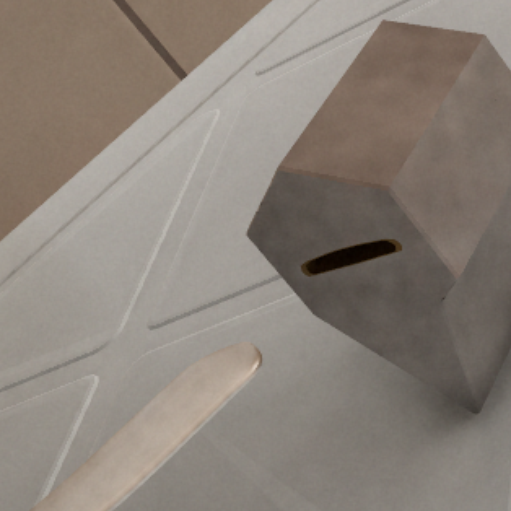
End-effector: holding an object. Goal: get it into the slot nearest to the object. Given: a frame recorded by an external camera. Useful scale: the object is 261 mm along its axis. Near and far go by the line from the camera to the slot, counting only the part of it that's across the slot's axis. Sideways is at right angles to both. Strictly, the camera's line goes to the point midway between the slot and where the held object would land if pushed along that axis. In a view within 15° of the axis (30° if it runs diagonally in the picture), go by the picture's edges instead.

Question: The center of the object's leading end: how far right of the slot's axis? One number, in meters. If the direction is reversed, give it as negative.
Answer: -0.005
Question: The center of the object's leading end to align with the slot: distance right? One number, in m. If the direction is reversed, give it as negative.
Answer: +0.005
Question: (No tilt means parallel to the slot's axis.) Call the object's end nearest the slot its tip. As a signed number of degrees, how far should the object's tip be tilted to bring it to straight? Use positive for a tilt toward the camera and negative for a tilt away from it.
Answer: -8°
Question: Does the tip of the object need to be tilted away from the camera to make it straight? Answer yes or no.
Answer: yes
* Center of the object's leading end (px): (249, 346)
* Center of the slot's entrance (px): (348, 256)
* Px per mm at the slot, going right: 7.2
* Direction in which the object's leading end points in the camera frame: [0.62, -0.55, 0.56]
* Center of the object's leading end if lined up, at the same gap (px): (281, 363)
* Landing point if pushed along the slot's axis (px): (318, 239)
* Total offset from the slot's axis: 0.005 m
